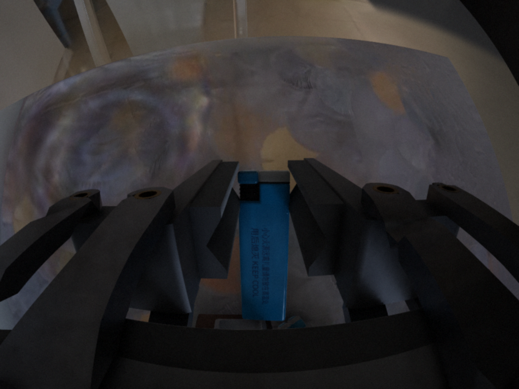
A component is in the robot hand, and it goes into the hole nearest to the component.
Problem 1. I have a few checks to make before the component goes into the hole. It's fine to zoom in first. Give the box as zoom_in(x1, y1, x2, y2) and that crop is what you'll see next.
zoom_in(170, 140, 390, 360)
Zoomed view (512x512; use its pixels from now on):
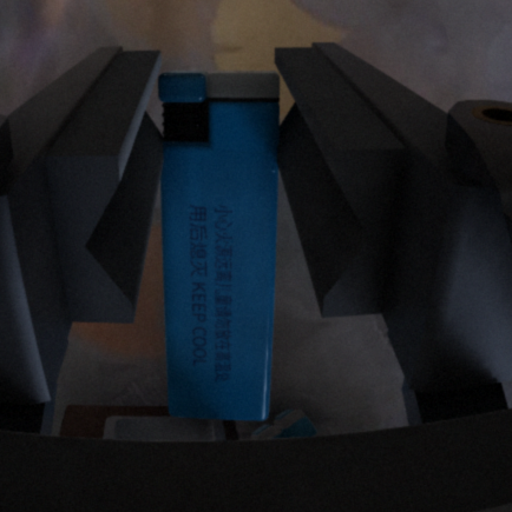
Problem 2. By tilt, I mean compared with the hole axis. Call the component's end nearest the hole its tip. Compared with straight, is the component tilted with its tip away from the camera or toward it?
It's tilted with its tip away from the camera.
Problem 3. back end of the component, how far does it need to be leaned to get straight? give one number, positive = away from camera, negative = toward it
+2.6°
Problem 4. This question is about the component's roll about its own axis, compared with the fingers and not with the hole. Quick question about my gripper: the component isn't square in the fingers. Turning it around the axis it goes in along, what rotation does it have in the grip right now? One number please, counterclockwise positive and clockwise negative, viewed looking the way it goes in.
-5.0°
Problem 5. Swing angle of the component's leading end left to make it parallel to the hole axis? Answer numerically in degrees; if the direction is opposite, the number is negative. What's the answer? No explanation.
0.7
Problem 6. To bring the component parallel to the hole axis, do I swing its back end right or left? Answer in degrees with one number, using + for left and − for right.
-0.7
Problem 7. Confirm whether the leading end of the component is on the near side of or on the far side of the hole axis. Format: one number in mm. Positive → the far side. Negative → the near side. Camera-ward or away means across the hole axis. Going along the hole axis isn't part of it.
-1.1
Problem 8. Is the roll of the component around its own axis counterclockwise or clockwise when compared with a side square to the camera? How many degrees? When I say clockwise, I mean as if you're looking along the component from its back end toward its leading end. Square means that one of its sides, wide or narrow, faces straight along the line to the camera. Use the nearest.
clockwise, 4.0°
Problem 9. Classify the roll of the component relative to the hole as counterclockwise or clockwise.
clockwise
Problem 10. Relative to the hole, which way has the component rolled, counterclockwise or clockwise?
clockwise
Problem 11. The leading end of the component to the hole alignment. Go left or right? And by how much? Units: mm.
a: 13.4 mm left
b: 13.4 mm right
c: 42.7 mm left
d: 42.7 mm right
a
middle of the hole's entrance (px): [164, 432]
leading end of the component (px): [219, 408]
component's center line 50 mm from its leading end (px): [220, 212]
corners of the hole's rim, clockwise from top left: [115, 418], [212, 417], [216, 446], [112, 447]
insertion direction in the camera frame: [-0.01, 0.99, 0.11]
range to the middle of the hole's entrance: 14.7 cm
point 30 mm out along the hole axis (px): [160, 328]
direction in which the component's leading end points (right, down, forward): [0.00, 0.99, 0.15]
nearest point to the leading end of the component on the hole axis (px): [163, 406]
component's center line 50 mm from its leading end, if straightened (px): [222, 209]
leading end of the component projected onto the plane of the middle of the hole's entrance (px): [219, 435]
